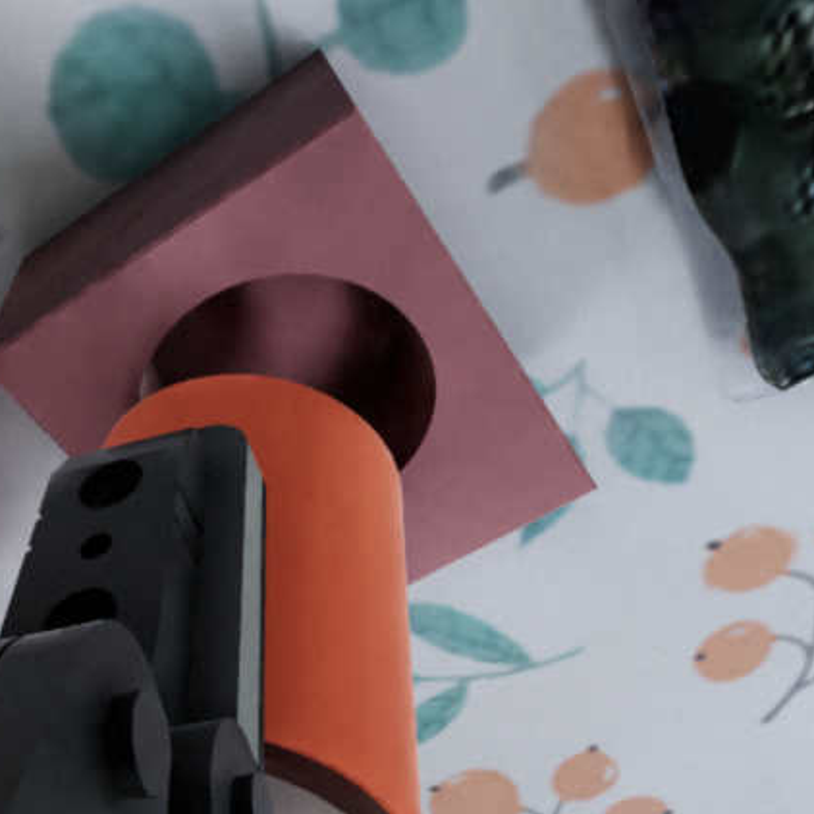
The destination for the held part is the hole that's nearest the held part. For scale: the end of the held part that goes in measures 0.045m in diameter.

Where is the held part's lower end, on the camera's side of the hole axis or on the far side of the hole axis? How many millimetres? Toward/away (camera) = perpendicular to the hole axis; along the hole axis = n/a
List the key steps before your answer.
Leading end at [247, 490], hole at [287, 407]
Gap along the axis ≈ 10.2 mm
Pushed straight in, it lands at [244, 449]
Its miss has a component of 37.0 px away from the camera
Scale that way ≈ 5.31 px/mm
Offset = 37.0 / 5.31 = 7.0 mm
So: far side, 7.0 mm
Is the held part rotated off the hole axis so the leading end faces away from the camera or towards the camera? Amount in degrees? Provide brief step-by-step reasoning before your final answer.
If it were straight, the held part would be seen about 39° from end-on
It's seen about 44° from end-on
Its tail end leans 44 - 39 = 5° away from the camera, so its leading end points towards the camera
So: towards, 5°
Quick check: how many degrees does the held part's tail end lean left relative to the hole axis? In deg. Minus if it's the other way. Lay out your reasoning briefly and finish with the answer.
Leading end at [247, 490]
10 mm back along its center line: [239, 540]
If it were straight, that would be at [250, 536]
The difference has a component of 11.7 px left
At about 7.26 px/mm, that's 11.7 / 7.26 = 1.6 mm
Its tail end leans asin(1.6 / 10) = 9° that way, so its leading end points right
So: 9
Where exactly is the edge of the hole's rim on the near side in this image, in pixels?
[275, 272]
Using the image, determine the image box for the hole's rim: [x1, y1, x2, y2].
[139, 274, 436, 521]
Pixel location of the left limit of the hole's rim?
[139, 423]
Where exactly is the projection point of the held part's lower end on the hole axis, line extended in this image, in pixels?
[293, 446]
